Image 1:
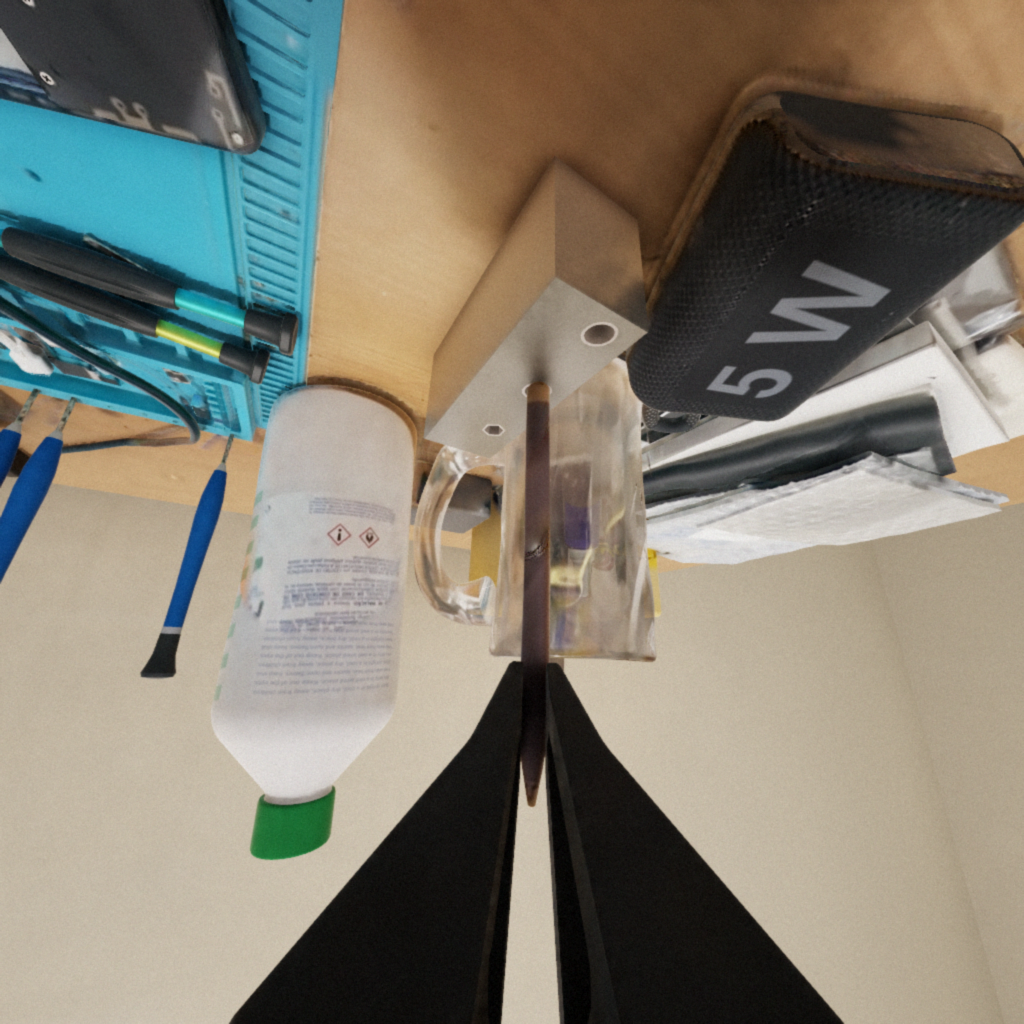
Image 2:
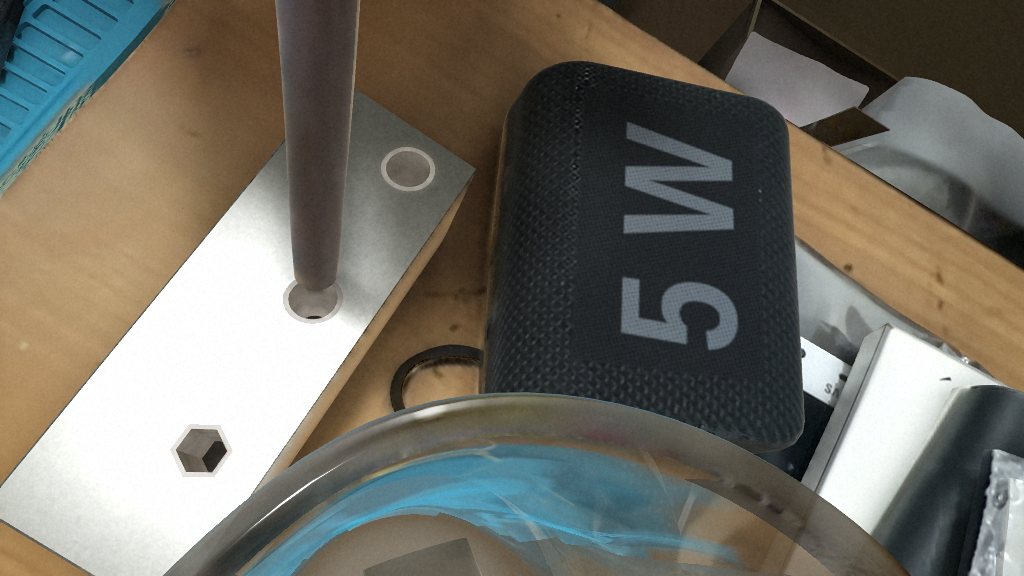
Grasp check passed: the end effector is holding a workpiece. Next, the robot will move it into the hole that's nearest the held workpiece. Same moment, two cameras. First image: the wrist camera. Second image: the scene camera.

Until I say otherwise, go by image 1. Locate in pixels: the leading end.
x=538, y=386
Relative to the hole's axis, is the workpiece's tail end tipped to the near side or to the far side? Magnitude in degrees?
3° to the near side
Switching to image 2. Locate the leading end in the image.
x=316, y=275
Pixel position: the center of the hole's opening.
x=313, y=298
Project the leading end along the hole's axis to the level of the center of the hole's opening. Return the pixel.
x=316, y=276
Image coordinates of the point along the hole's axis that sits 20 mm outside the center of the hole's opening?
x=312, y=268
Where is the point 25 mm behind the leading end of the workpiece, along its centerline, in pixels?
x=316, y=223
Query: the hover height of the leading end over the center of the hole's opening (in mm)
1.2
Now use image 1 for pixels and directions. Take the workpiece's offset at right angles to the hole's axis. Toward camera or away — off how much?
4.3 mm toward the camera.
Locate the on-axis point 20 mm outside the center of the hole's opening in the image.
x=536, y=438
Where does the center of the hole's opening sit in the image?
x=536, y=391
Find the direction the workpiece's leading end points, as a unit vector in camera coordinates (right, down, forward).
[0.04, -0.92, 0.39]
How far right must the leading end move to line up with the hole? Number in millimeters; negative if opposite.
-0.5
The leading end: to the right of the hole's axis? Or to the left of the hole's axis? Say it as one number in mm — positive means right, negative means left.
0.5
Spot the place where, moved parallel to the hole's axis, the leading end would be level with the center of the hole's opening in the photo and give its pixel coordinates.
x=538, y=383
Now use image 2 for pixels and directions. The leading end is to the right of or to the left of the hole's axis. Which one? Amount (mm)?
0.3 mm right
